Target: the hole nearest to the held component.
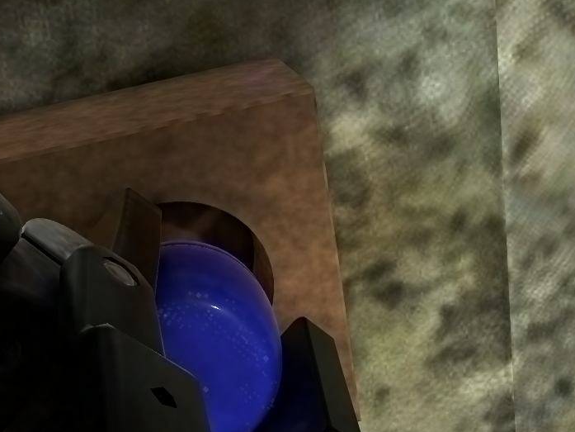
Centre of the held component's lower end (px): [181, 318]
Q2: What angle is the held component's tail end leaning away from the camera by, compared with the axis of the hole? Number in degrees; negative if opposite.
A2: -8
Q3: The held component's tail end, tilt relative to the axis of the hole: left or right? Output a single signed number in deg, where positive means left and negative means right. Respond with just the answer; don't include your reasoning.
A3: 8
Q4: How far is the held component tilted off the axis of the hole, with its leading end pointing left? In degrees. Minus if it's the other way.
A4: -8
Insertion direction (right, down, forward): [-0.17, -0.28, 0.94]
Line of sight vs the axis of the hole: 28 degrees
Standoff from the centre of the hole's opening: 7 mm
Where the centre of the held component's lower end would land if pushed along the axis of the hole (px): [173, 298]
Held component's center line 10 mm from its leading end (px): [181, 343]
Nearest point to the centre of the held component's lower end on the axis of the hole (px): [181, 318]
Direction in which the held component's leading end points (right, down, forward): [0.01, -0.21, 0.98]
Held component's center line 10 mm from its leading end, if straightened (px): [192, 348]
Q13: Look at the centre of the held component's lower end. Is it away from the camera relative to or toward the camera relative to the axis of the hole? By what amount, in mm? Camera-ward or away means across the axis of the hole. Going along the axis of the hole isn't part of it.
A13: 0 mm
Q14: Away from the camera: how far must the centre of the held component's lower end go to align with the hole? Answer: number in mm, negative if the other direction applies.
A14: 0
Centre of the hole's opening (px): [173, 299]
